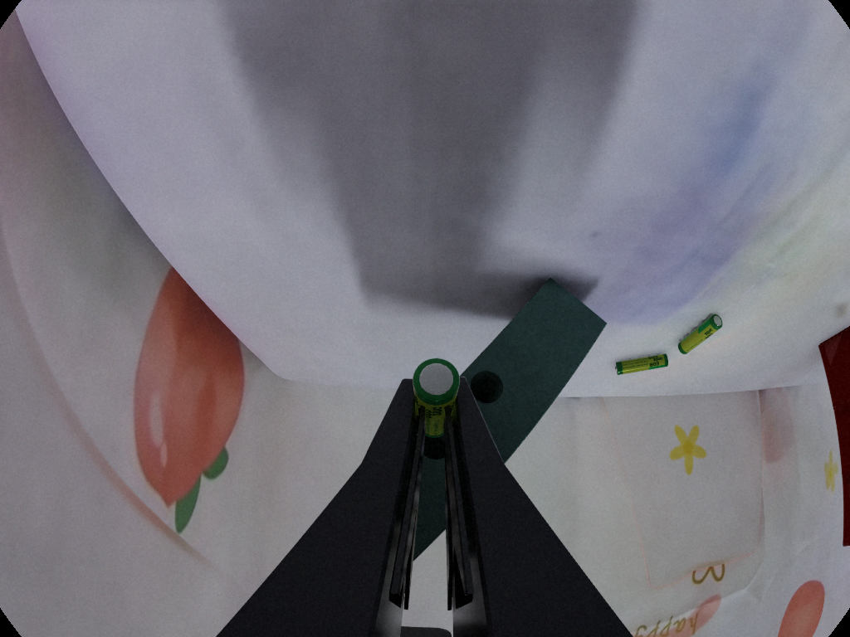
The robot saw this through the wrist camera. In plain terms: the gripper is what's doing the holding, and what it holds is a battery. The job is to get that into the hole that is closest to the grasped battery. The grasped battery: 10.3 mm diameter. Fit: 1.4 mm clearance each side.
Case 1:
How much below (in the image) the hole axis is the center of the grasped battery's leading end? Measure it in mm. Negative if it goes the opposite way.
-4.4
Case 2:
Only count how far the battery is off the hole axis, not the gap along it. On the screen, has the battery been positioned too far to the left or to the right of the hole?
It has been positioned too far to the left.
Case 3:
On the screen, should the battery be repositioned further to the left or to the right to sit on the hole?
It should be repositioned further to the right.
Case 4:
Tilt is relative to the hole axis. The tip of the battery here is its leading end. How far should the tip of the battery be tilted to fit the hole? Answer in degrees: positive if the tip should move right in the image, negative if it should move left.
-4°
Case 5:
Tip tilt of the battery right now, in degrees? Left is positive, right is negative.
-4°
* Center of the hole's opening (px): [435, 441]
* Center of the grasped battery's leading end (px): [433, 423]
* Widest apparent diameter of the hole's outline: 36 px
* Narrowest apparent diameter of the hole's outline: 35 px
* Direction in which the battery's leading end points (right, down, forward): [0.01, 0.50, 0.87]
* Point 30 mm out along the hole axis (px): [445, 425]
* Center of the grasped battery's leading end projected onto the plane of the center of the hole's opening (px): [431, 429]
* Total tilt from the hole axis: 4°
